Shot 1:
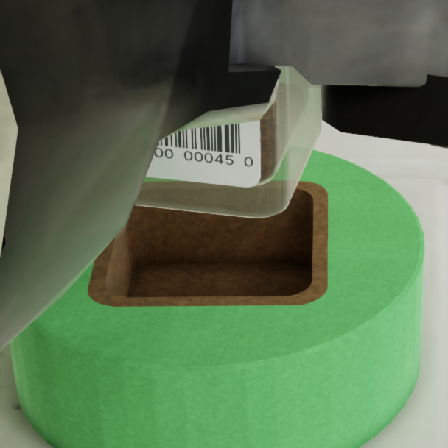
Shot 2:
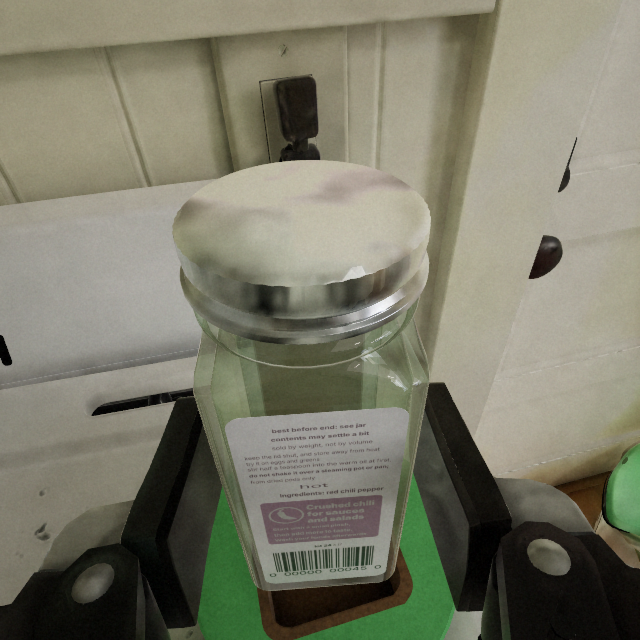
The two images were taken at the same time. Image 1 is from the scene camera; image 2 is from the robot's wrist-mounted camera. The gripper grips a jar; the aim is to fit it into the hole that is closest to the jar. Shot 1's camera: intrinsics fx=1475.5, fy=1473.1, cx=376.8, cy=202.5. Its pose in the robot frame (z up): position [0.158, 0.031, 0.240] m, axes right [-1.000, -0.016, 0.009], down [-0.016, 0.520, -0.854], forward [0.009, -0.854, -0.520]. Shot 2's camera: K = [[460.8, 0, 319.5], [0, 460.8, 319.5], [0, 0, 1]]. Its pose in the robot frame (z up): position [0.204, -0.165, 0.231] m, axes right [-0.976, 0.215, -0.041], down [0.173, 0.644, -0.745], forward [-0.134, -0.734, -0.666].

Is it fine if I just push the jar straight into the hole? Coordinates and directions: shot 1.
Not yet. Turn the jar 11.3° counterclockwise, as seen from its top. Then guide it straight in.
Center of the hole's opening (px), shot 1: x=213, y=239
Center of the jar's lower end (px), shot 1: x=207, y=166
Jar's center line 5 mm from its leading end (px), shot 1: x=207, y=145
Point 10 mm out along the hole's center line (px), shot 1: x=211, y=198
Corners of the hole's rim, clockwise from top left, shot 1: x=126, y=188, x=313, y=187, x=311, y=295, x=101, y=297
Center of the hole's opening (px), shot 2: x=323, y=542
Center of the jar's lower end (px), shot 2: x=320, y=518
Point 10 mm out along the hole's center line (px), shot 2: x=322, y=529
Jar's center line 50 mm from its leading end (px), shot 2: x=314, y=418
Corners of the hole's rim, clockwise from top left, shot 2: x=252, y=501, x=362, y=471, x=406, y=590, x=274, y=632
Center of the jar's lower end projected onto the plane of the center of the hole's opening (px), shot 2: x=322, y=542
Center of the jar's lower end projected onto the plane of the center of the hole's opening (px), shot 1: x=212, y=238
